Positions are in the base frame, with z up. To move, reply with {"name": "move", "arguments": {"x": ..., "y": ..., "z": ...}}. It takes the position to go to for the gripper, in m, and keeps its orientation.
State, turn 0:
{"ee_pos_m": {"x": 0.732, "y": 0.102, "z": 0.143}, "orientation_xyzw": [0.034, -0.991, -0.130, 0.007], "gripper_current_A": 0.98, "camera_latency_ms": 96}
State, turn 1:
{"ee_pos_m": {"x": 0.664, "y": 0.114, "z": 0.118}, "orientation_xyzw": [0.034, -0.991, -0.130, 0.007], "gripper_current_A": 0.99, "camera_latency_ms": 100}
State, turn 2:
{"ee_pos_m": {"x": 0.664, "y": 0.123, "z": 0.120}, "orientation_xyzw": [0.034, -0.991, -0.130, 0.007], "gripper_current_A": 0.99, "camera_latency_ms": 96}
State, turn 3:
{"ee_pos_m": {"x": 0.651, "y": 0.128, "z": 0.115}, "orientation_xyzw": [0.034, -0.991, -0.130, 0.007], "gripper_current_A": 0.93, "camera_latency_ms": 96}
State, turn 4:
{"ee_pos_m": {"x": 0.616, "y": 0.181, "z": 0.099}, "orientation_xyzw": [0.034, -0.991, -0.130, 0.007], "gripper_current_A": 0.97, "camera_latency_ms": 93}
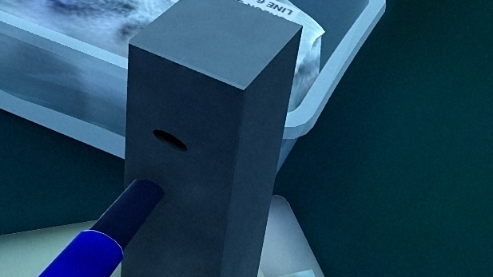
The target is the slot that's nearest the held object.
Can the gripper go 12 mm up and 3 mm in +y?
{"name": "move", "arguments": {"x": 0.616, "y": 0.184, "z": 0.111}}
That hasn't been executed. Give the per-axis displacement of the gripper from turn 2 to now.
{"x": -0.048, "y": 0.058, "z": -0.021}
